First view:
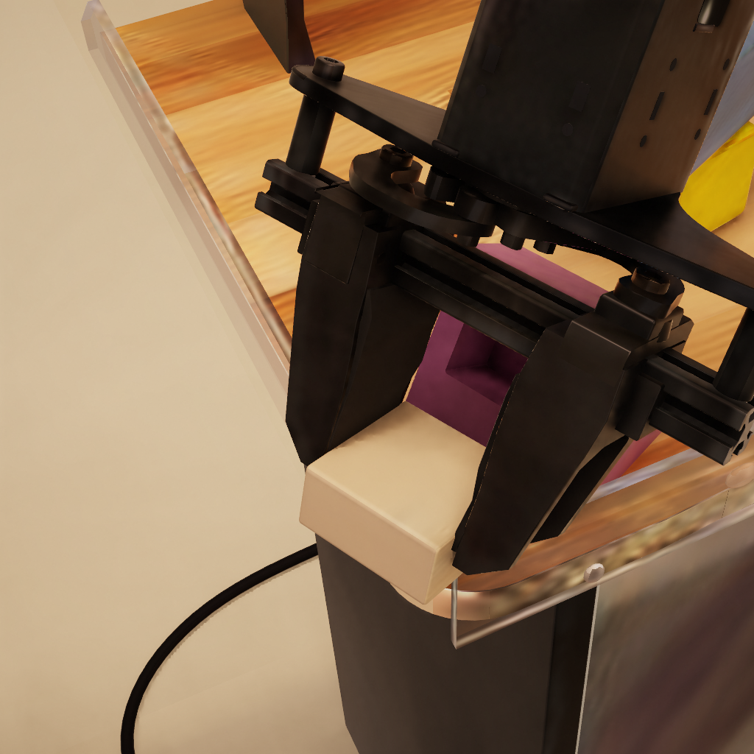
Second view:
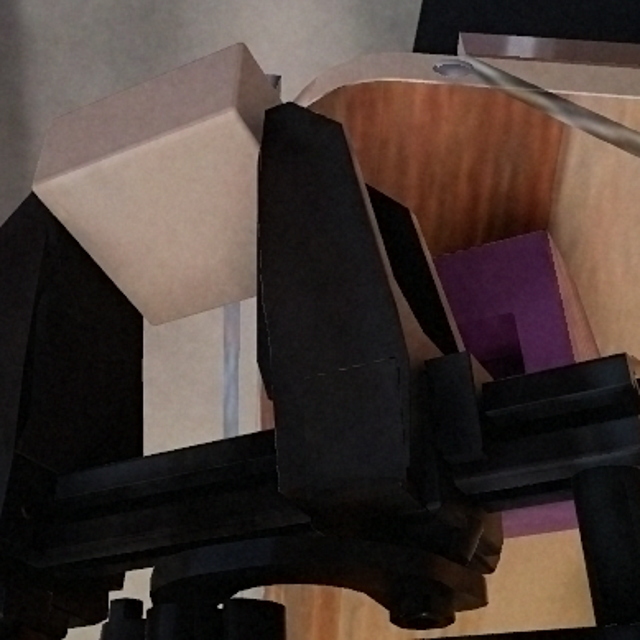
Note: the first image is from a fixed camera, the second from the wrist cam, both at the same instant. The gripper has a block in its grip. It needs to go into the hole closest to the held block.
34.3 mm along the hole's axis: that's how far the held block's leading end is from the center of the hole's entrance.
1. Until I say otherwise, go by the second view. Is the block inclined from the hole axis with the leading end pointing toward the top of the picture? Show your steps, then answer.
Leading end at [248, 265]
30 mm back along its center line: [135, 118]
If it were straight, that would be at [143, 171]
The difference has a component of 62.4 px toward the top of the picture
At about 6.94 px/mm, that's 62.4 / 6.94 = 9.0 mm
Its back end leans asin(9.0 / 30) = 17° that way, so its leading end points toward the bottom of the picture
Answer: no

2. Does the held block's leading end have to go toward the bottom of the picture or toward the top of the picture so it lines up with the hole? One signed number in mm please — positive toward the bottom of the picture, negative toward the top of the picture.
8.4

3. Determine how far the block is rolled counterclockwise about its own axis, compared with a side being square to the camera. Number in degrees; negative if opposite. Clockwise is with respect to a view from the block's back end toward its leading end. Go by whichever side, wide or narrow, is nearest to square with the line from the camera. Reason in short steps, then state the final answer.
Across its leading end, its midline runs from [158, 292] to [346, 234]
Square to the camera, that would run from [164, 329] to [333, 200]
So it's rolled about 30° clockwise
Answer: -30

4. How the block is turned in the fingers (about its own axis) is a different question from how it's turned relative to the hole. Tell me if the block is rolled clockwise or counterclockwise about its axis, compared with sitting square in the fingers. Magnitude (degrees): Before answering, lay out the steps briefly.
Across its leading end, its midline runs from [158, 292] to [346, 234]
Square in the fingers, that would run from [159, 291] to [346, 236]
So it's rolled about 1° counterclockwise
Answer: counterclockwise, 1 degree

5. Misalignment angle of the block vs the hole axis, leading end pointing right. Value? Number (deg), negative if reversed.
4

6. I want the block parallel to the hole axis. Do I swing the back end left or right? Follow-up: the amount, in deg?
right, 4 degrees

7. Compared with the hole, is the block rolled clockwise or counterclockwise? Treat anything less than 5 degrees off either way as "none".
none
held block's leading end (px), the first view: [460, 462]
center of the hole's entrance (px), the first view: [509, 374]
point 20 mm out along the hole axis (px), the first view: [461, 382]
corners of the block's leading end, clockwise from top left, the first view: [406, 398], [532, 471], [516, 527], [395, 453]
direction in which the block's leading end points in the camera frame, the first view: [0.61, -0.38, 0.69]
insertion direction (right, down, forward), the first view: [0.58, -0.09, 0.81]
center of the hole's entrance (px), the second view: [423, 377]
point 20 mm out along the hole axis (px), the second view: [381, 335]
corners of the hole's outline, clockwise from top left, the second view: [327, 353], [513, 311], [531, 404], [336, 440]
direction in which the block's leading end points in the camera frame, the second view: [0.52, 0.62, 0.58]
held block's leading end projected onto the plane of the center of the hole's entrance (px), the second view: [336, 343]
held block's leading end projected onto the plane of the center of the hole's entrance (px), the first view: [544, 439]
